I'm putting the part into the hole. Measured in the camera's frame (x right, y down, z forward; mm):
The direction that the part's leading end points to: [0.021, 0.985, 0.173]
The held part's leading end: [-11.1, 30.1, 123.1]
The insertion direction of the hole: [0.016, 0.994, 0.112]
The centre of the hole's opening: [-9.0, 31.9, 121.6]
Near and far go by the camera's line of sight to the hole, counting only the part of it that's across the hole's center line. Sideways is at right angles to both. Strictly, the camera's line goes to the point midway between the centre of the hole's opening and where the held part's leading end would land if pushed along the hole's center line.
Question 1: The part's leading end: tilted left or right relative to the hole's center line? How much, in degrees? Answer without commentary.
Right, 1 degree
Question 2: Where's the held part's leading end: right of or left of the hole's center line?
Left
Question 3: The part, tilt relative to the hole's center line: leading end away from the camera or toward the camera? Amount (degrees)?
Away, 3 degrees
